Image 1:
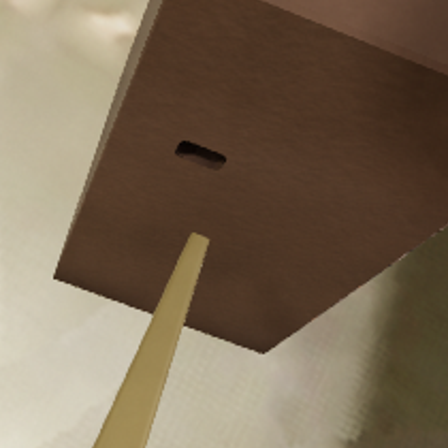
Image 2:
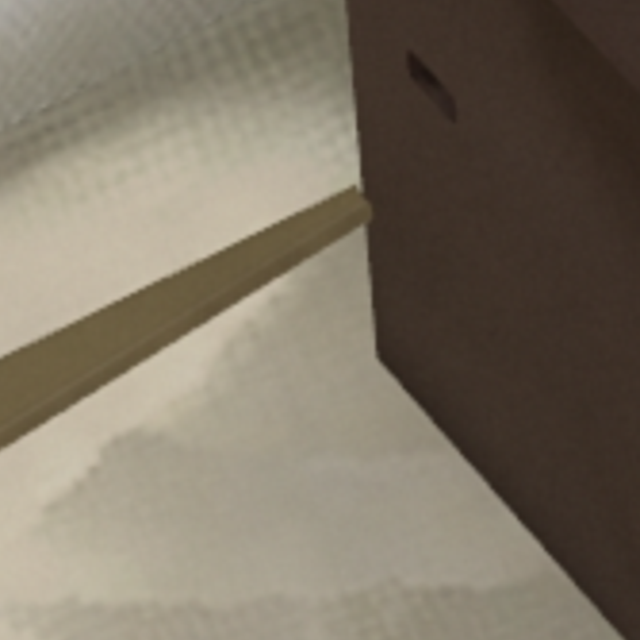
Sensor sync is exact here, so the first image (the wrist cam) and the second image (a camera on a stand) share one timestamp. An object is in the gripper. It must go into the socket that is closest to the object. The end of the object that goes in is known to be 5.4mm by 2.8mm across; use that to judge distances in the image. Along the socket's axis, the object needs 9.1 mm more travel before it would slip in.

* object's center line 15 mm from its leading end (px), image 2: (196, 294)
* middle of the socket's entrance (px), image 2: (432, 87)
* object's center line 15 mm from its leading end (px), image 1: (160, 341)

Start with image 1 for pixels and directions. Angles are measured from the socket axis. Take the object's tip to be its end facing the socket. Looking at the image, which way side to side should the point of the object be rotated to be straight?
Left

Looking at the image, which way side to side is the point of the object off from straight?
Right
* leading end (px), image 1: (199, 238)

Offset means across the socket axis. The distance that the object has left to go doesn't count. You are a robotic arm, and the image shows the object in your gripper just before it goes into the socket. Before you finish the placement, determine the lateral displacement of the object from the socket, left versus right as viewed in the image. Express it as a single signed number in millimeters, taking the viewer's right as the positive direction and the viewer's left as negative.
+2.8 mm

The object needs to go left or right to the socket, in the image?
Left
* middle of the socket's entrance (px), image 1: (200, 155)
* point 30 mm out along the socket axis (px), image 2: (110, 292)
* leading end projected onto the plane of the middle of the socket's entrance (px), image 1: (217, 177)
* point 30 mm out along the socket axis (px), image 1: (135, 373)
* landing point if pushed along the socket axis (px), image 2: (459, 139)

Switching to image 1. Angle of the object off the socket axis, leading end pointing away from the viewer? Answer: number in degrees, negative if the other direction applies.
+1
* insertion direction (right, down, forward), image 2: [0.81, -0.55, 0.21]
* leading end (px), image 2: (364, 201)

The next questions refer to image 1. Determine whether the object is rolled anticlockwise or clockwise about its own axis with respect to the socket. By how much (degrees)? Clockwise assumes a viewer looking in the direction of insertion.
anticlockwise, 1 degree

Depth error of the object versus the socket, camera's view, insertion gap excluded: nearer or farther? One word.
farther

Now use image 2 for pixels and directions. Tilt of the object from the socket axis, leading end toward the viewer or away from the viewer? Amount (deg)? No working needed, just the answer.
toward, 2 degrees

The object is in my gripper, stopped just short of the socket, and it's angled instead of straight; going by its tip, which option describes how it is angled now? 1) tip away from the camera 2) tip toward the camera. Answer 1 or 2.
2
